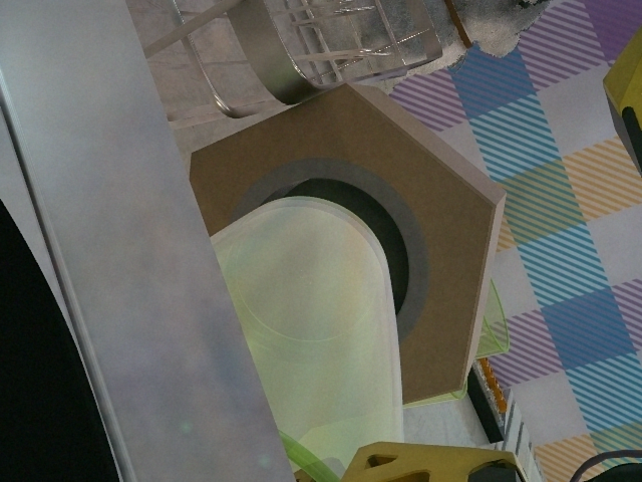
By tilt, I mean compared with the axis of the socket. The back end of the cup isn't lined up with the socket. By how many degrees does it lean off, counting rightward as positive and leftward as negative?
+9°
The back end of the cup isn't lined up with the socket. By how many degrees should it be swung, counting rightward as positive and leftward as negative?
-9°
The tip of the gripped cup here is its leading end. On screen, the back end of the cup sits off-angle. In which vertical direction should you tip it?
Up
